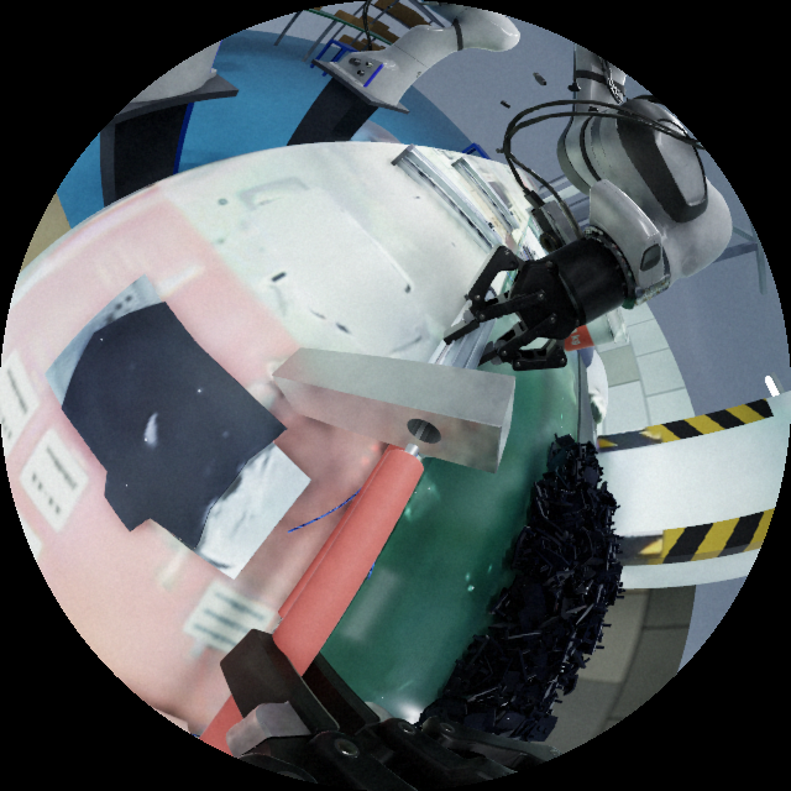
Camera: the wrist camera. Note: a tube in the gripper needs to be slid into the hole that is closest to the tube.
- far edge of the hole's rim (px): (419, 439)

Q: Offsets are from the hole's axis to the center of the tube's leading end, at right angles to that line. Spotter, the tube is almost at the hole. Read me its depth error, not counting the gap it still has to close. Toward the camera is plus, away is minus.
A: +3.2 mm

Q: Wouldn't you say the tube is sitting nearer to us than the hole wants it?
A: Yes
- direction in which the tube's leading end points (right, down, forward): [0.45, -0.68, 0.58]
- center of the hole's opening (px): (423, 431)
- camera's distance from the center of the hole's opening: 11.1 cm
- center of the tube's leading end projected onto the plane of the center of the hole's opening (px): (424, 427)

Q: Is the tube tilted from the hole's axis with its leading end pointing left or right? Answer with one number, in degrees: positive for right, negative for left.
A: -0.7
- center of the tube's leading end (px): (413, 446)

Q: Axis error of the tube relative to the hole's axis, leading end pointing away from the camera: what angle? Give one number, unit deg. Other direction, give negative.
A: 0.4

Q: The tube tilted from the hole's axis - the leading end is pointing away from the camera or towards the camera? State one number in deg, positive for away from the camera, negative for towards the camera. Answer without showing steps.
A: 0.4
